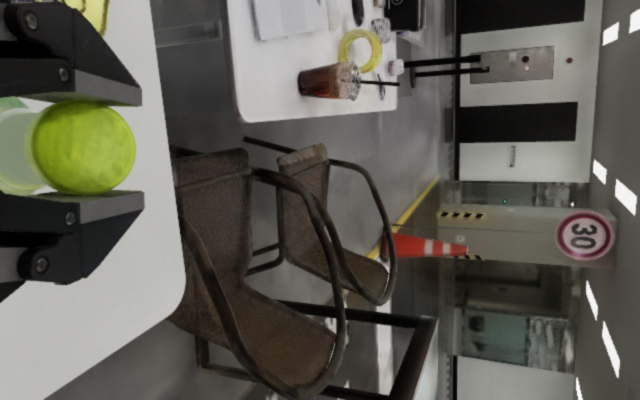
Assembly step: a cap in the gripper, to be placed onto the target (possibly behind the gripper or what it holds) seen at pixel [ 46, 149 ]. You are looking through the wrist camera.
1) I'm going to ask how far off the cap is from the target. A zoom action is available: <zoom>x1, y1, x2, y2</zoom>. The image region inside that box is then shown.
<zoom>0, 70, 180, 250</zoom>
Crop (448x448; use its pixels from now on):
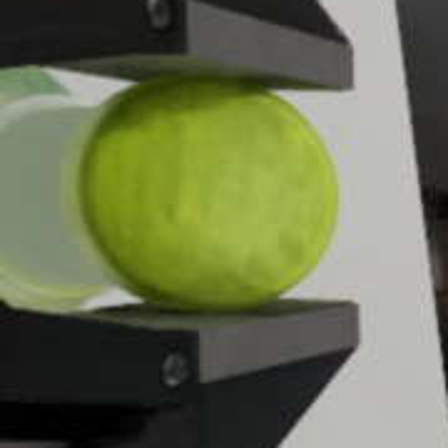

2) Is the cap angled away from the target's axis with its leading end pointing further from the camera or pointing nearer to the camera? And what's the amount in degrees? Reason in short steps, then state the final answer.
If it were straight, the cap would be seen about 39° from end-on
It's seen about 14° from end-on
Its back end leans 39 - 14 = 25° nearer to the camera, so its leading end points further from the camera
Answer: 25 deg further

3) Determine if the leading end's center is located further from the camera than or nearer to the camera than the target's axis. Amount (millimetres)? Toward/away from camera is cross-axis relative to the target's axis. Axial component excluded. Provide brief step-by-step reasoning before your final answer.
Leading end at [197, 194], target at [116, 196]
Gap along the axis ≈ 22.0 mm
Pushed straight on, it lands at [84, 197]
Its miss has a component of 31.2 px nearer to the camera
Scale that way ≈ 6.73 px/mm
Offset = 31.2 / 6.73 = 4.6 mm
Answer: 4.6 mm nearer
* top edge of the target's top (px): [107, 104]
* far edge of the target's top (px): [195, 195]
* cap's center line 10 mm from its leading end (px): [218, 193]
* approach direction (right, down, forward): [-0.92, -0.03, 0.38]
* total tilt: 25 deg
